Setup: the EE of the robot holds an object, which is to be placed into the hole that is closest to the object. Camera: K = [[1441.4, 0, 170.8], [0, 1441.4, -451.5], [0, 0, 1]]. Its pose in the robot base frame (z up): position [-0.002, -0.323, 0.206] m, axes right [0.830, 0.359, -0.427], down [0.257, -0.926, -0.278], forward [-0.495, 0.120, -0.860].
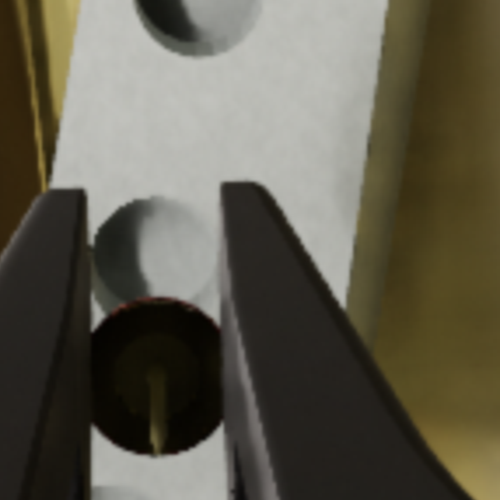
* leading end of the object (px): (157, 357)
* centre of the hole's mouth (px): (155, 267)
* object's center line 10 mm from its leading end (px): (158, 447)
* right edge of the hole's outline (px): (223, 265)
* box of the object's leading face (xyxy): [85, 286, 228, 429]
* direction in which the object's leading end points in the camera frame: [-0.02, -0.01, 1.00]
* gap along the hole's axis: 33.5 mm
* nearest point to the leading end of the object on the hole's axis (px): (158, 445)
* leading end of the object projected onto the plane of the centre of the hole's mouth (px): (154, 202)
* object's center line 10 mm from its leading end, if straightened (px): (158, 426)

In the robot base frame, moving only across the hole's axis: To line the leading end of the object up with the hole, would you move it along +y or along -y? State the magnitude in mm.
5.4 mm -y

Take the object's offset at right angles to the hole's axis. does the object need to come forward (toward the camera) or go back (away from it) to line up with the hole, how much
back, 5.8 mm

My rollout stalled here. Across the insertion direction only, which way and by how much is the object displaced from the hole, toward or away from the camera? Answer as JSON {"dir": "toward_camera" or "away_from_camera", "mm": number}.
{"dir": "toward_camera", "mm": 5.8}

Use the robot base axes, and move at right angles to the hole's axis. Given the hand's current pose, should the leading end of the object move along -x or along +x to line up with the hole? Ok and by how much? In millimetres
1.9 mm +x

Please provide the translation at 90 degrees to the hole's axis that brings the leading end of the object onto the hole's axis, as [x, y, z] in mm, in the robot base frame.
[1.9, -5.4, -1.0]

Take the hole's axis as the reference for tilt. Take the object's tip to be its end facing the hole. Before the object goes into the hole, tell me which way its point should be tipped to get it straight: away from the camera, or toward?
Away

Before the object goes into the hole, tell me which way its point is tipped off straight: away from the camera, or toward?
Toward

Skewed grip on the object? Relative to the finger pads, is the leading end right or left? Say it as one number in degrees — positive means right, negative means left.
0

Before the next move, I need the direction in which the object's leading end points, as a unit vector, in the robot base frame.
[-0.51, 0.12, -0.85]
